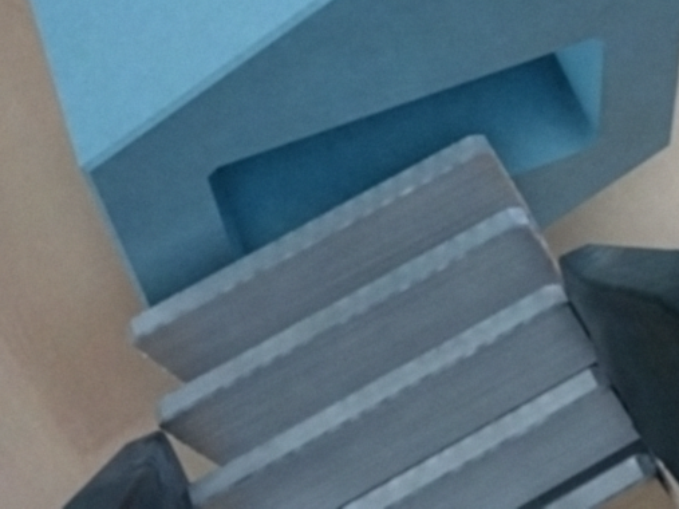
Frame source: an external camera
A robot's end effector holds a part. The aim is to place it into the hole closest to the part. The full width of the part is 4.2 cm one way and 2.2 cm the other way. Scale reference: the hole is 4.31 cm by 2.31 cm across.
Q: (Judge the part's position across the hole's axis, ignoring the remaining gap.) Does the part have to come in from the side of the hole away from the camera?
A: Yes
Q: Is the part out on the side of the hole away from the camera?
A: Yes
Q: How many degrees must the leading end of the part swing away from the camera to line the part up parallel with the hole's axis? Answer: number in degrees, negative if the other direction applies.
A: -2
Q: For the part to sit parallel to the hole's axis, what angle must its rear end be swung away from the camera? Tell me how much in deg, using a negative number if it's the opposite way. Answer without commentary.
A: 2
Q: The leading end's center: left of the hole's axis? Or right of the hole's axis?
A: left
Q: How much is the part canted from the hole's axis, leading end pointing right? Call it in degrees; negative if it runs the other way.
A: -2
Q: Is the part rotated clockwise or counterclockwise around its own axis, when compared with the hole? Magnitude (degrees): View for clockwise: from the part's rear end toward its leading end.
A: counterclockwise, 14°
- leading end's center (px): (338, 263)
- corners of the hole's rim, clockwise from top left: (205, 171), (603, 34), (597, 144), (239, 275)
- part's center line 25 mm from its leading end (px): (422, 459)
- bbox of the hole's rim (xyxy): [205, 34, 603, 275]
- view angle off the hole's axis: 60°
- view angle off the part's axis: 61°
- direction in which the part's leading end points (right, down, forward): [-0.46, -0.72, 0.52]
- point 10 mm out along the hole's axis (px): (451, 232)
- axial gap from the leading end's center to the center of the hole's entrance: 3.5 mm
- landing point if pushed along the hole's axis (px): (328, 237)
